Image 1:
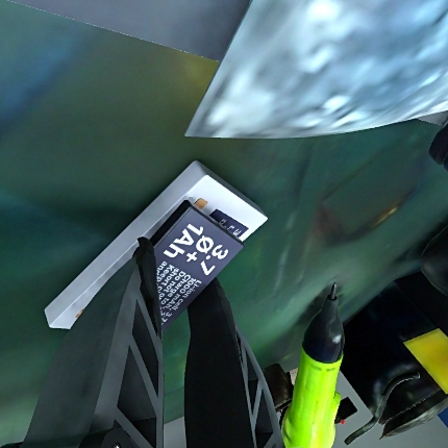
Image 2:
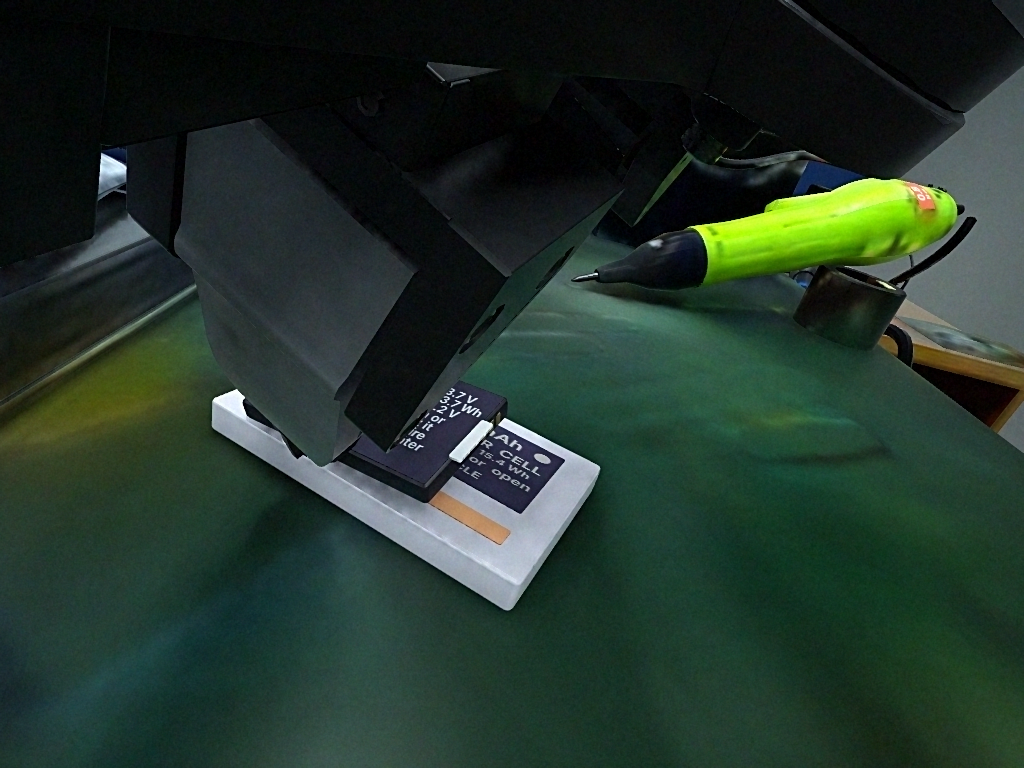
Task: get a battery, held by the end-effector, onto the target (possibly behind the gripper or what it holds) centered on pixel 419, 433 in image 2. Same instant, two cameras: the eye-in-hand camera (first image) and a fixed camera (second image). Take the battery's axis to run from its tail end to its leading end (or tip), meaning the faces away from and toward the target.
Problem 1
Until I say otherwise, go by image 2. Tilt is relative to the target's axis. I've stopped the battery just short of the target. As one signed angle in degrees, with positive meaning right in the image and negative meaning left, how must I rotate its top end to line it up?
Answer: 14°
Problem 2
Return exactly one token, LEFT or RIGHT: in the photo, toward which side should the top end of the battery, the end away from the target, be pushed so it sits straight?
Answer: RIGHT
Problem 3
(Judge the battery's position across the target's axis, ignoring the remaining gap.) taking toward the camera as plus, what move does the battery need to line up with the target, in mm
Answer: -6 mm
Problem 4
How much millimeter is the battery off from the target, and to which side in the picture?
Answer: 10 mm to the left
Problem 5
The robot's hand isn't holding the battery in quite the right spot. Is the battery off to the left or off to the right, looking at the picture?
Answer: It's off to the left.
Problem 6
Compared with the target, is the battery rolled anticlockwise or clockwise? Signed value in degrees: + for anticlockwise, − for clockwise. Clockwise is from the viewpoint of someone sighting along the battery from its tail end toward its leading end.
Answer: -1
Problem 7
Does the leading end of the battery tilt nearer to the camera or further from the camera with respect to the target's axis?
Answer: further
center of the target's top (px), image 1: (165, 270)
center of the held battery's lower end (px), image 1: (167, 271)
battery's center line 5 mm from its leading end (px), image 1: (172, 279)
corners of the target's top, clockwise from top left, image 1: (47, 329), (207, 173), (270, 219), (137, 335)
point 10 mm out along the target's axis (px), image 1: (176, 290)
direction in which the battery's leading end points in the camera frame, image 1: [-0.40, -0.52, 0.76]
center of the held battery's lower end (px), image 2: (378, 415)
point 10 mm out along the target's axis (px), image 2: (426, 400)
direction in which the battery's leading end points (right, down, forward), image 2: [-0.02, 0.79, 0.61]
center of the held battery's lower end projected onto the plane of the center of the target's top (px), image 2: (374, 440)
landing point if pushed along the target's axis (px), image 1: (159, 256)
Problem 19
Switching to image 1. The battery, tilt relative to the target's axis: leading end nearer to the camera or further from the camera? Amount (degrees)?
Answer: 16° further
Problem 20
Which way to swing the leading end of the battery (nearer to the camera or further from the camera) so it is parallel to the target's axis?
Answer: nearer
